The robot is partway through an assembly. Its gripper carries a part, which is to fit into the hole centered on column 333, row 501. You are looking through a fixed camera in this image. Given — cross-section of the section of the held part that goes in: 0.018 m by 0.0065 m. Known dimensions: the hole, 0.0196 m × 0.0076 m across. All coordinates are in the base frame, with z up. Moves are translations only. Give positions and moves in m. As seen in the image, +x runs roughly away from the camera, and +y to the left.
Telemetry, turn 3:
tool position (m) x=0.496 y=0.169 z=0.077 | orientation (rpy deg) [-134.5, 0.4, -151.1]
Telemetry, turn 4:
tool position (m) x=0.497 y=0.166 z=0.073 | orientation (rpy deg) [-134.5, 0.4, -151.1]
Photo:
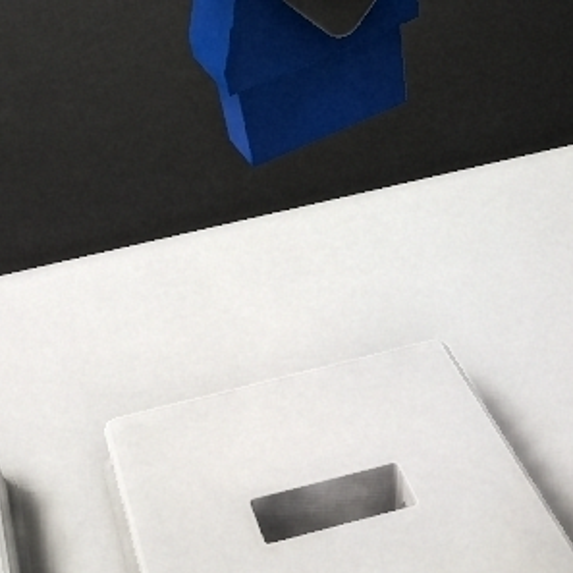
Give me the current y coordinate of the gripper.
0.166

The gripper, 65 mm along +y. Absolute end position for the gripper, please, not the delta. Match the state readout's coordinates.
x=0.497 y=0.231 z=0.073

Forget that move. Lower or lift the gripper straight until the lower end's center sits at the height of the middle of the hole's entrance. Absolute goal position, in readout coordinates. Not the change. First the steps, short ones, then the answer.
Now at x=0.497 y=0.166 z=0.073
Move by x=0.000 y=0.000 z=-0.042
x: 0.497 + 0.000 = 0.497
y: 0.166 + 0.000 = 0.166
z: 0.073 - 0.042 = 0.031
=> x=0.497 y=0.166 z=0.031
